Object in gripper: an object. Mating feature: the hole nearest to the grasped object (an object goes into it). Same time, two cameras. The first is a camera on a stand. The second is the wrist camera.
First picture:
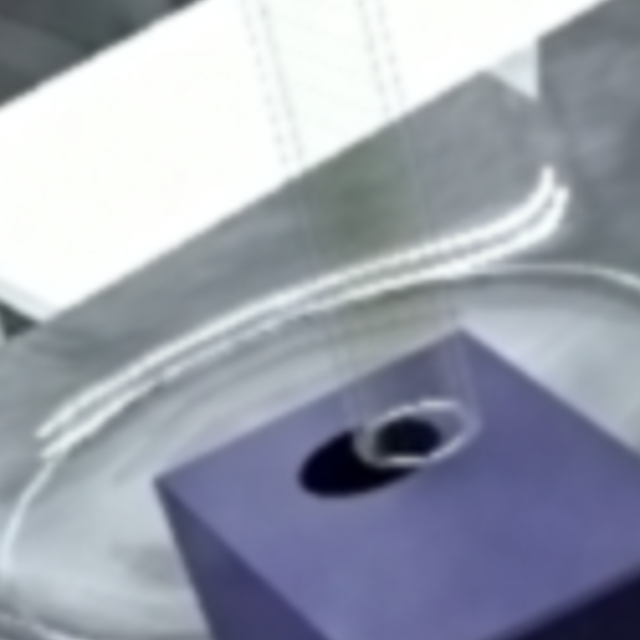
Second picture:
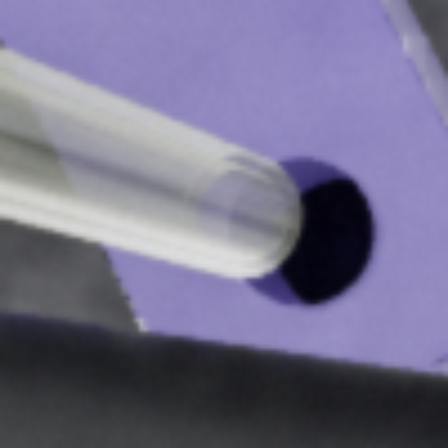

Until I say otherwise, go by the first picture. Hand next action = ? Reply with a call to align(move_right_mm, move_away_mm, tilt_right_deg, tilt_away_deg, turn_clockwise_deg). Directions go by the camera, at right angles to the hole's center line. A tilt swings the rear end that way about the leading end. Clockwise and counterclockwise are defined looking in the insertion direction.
align(-4.3, 2.2, -4, 3, 0)
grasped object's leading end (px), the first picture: [418, 436]
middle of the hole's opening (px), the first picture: [369, 457]
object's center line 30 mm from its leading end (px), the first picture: [337, 108]
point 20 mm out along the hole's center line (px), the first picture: [294, 245]
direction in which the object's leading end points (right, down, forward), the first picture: [0.27, 0.81, 0.53]
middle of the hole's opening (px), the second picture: [301, 232]
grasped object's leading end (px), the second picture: [242, 215]
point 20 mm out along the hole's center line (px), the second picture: [264, 219]
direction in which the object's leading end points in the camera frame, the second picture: [0.24, 0.21, 0.95]
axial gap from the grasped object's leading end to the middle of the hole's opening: 1 mm
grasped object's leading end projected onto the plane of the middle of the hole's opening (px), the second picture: [244, 216]
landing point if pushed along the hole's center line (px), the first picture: [423, 450]
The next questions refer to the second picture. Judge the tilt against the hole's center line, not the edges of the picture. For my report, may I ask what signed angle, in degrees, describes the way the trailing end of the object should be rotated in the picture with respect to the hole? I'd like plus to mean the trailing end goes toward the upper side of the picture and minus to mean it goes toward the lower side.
-2°
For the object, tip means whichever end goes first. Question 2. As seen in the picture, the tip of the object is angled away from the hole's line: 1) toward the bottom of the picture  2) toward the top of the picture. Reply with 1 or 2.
1
